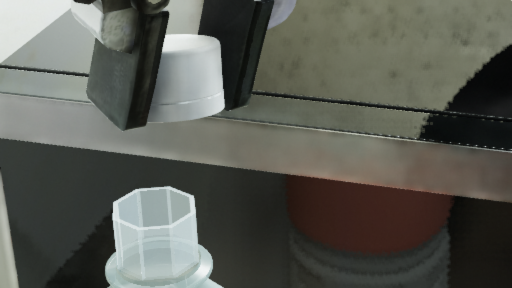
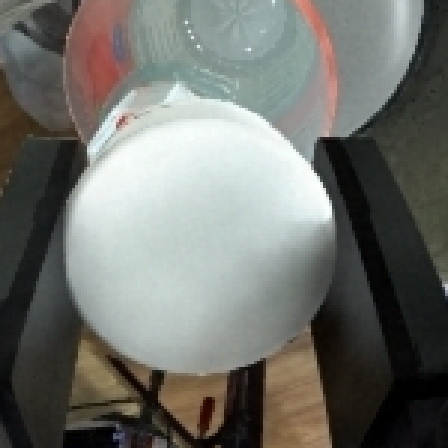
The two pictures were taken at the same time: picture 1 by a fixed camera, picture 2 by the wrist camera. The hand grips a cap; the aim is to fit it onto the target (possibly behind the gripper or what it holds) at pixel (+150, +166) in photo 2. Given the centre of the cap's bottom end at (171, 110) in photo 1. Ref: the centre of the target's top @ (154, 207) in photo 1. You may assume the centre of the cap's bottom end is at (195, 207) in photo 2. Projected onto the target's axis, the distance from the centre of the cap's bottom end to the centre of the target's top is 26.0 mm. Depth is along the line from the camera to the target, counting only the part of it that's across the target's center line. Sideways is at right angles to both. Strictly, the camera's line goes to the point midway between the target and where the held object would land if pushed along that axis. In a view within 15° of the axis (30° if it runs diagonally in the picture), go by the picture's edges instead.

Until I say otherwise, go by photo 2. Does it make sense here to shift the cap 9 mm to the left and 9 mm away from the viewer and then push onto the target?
Not yet. Tilt the cap's tail end 3° to the left and 12° away from the viewer, pivoting on its leading end. Then make that move, and push it straight on.
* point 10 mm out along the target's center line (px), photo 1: (151, 177)
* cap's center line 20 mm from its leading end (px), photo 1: (166, 42)
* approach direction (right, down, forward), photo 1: [0.03, 0.89, 0.46]
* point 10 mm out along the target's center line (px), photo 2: (138, 187)
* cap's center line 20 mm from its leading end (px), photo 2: (197, 259)
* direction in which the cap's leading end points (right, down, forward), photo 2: [0.04, -0.09, 0.99]
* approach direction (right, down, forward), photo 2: [0.17, -0.26, 0.95]
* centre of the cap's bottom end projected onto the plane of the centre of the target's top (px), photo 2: (213, 146)
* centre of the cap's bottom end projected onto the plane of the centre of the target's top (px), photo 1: (177, 188)
